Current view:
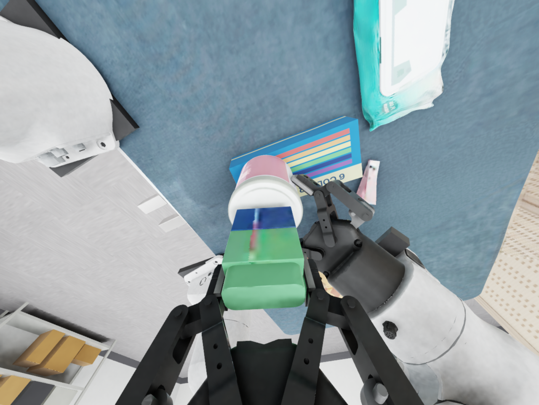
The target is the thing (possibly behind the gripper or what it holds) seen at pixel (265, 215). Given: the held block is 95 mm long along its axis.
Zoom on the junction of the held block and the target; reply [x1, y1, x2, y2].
[160, 110, 410, 360]
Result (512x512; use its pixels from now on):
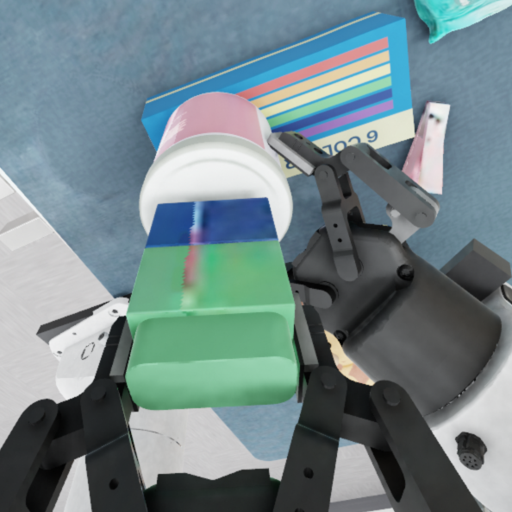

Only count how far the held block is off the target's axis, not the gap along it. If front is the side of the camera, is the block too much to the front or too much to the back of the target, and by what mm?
Too much to the back, 9.1 mm.

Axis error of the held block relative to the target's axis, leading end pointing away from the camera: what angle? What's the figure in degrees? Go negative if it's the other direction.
+3

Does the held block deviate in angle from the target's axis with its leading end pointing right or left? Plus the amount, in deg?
left, 1°

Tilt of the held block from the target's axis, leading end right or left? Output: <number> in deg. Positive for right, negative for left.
-1
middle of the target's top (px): (215, 215)
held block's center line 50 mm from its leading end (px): (216, 311)
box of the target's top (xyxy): [140, 146, 292, 270]
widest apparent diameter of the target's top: 152 px
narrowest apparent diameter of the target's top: 124 px
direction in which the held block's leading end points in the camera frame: [-0.02, -0.49, 0.87]
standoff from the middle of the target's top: 15.5 mm
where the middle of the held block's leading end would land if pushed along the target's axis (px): (216, 227)
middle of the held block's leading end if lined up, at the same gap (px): (215, 232)
